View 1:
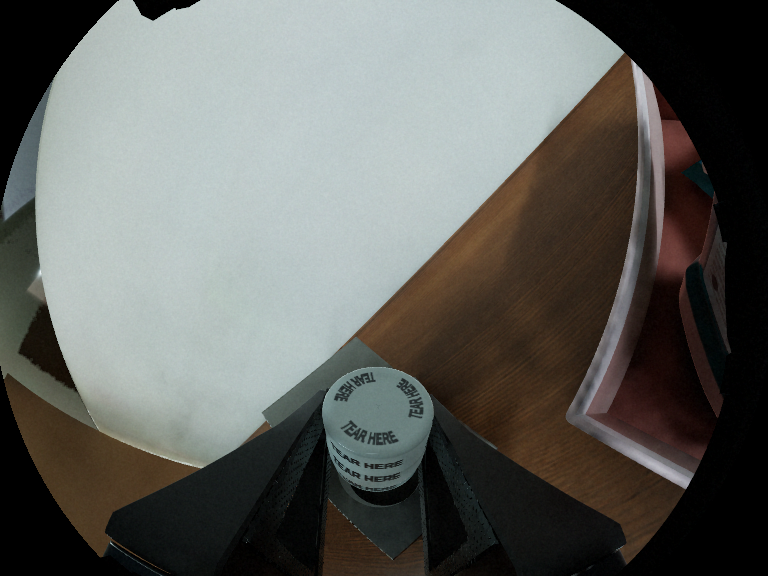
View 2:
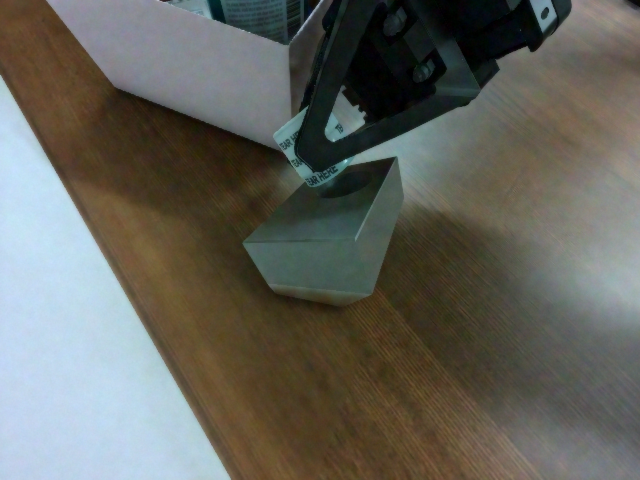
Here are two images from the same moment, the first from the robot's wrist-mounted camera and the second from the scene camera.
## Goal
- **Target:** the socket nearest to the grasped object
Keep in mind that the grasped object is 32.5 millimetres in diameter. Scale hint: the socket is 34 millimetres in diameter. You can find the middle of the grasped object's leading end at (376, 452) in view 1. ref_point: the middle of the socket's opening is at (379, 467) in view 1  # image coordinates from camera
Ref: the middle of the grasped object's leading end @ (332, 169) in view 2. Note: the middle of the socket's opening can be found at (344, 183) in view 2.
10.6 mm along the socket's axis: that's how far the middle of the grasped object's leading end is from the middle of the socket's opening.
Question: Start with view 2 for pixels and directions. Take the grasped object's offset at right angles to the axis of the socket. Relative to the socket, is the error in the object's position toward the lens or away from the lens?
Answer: Toward the lens

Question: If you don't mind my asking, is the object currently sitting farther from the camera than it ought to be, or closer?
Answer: closer

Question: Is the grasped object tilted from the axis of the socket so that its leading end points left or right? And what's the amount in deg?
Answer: right, 16°

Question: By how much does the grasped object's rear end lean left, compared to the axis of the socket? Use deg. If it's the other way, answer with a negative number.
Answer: 16

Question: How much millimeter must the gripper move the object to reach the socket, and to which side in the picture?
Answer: 4.1 mm to the right
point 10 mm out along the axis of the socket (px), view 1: (377, 464)
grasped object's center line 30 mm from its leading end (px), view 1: (378, 410)
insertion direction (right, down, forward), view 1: [0.08, 0.69, 0.72]
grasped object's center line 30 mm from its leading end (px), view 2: (299, 120)
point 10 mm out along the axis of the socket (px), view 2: (339, 167)
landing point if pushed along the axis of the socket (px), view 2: (337, 187)
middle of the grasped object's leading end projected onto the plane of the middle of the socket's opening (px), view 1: (379, 456)
